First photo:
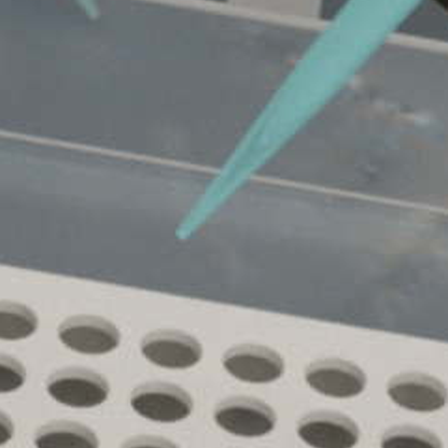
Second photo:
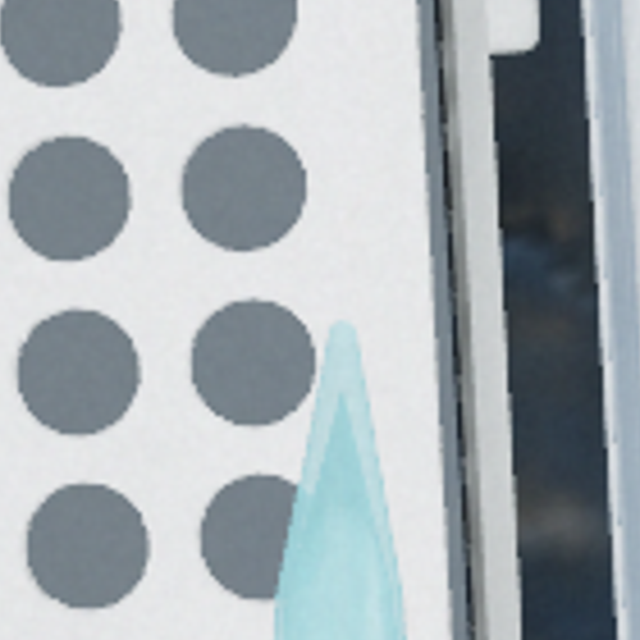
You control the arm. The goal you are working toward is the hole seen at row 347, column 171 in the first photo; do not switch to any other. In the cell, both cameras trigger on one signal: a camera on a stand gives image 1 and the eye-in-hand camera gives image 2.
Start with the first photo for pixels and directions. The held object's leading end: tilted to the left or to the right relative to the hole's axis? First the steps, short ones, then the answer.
Leading end at (181, 234)
30 mm back along its center line: (315, 78)
If it were straight, that would be at (213, 41)
The difference has a component of 106.2 px to the right
At about 8.22 px/mm, that's 106.2 / 8.22 = 12.9 mm
Its back end leans asin(12.9 / 30) = 25° that way, so its leading end points to the left
Answer: left
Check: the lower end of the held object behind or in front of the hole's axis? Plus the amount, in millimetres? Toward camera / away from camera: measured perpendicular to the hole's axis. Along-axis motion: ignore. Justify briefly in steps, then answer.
Leading end at (181, 234), hole at (171, 347)
Gap along the axis ≈ 13.4 mm
Pushed straight in, it lands at (167, 317)
Its miss has a component of 29.6 px away from the viewer
Scale that way ≈ 4.96 px/mm
Offset = 29.6 / 4.96 = 6.0 mm
Answer: 6.0 mm behind
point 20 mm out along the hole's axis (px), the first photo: (192, 223)
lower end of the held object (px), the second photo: (342, 333)
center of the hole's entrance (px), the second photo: (251, 362)
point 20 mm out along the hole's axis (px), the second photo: (230, 358)
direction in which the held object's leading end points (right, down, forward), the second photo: [0.05, -0.42, 0.91]
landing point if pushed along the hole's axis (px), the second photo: (350, 337)
